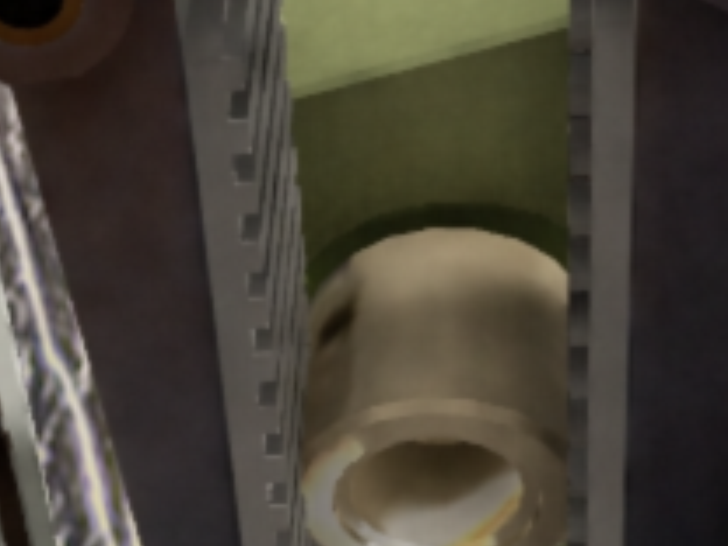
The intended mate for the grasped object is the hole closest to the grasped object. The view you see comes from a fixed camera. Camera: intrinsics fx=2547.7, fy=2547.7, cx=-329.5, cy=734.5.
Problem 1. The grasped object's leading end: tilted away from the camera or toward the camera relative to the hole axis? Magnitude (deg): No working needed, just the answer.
toward, 1 degree

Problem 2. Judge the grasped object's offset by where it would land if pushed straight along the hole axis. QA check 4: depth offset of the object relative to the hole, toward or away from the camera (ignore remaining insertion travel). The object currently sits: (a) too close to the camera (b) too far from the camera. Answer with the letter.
a

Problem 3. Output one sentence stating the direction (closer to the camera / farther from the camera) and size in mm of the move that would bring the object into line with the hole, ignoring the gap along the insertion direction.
Move it 5.6 mm farther from the camera.

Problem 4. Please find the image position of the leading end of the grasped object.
(445, 320)

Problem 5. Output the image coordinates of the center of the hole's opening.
(449, 321)

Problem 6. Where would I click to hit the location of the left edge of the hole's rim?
(285, 325)

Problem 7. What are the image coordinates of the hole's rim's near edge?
(452, 200)

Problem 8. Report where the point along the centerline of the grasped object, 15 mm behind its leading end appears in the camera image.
(436, 485)

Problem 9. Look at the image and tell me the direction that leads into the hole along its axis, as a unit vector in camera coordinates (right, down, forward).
[0.19, -0.81, 0.56]

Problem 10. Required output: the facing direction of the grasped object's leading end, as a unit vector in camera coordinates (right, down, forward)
[0.20, -0.82, 0.53]

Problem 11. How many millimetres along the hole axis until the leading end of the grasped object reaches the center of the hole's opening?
5.5 mm

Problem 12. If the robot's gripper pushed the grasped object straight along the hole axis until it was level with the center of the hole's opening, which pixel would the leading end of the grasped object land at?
(446, 264)
